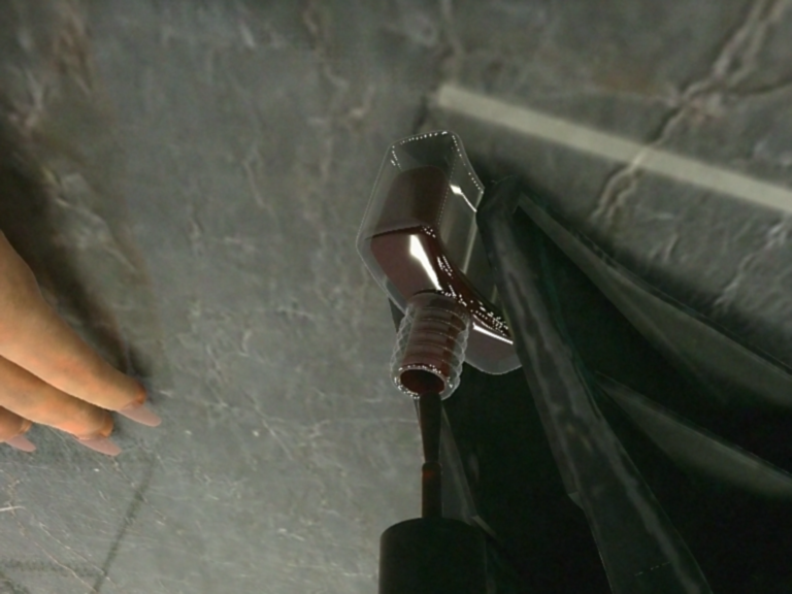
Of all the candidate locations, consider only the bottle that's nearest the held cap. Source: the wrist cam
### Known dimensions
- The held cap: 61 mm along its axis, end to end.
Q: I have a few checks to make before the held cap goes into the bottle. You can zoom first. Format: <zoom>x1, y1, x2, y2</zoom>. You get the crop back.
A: <zoom>250, 324, 520, 594</zoom>
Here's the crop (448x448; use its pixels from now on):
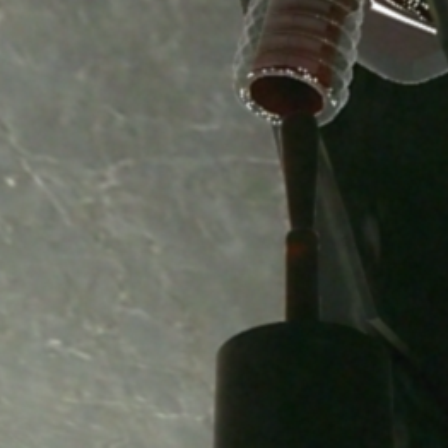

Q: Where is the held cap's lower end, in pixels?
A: (299, 117)

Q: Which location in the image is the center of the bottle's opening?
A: (285, 97)

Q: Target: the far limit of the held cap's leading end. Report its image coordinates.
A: (296, 128)

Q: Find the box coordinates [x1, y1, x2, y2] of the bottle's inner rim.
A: [249, 75, 322, 118]

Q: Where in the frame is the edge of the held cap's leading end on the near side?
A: (302, 106)

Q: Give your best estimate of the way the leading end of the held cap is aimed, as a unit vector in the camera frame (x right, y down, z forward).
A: [0.02, -0.76, 0.65]

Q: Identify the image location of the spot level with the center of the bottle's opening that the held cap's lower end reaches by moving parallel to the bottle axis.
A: (304, 99)

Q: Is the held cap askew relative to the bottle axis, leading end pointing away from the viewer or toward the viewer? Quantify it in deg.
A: away, 3°

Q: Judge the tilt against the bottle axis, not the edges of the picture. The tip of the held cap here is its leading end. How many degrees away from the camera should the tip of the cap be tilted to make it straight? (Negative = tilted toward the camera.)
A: -3°

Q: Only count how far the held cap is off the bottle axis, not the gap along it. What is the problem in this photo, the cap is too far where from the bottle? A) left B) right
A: B

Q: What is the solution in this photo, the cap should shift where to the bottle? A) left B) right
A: A

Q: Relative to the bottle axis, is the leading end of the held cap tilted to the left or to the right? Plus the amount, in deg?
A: left, 12°
